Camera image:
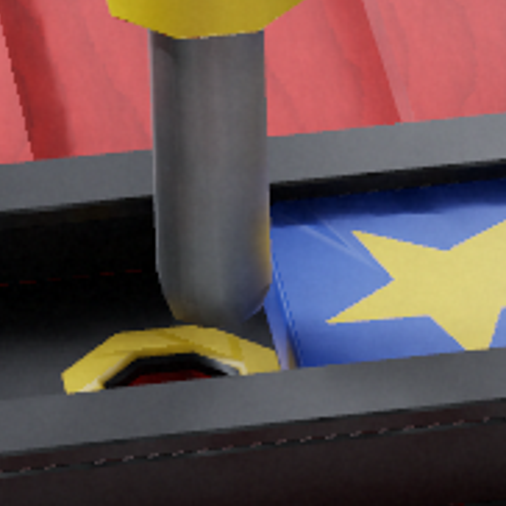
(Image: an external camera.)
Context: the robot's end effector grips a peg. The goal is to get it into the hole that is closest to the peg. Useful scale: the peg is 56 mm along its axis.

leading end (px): x=215, y=306
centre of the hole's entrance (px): x=174, y=386
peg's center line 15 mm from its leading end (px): x=210, y=149
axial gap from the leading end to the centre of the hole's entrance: 1.0 cm
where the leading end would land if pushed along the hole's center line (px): x=219, y=404
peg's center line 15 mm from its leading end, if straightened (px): x=209, y=151

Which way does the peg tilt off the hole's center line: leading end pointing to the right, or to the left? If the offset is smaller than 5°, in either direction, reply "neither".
neither

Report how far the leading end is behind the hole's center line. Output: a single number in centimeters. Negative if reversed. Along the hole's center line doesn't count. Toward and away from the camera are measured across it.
-0.3
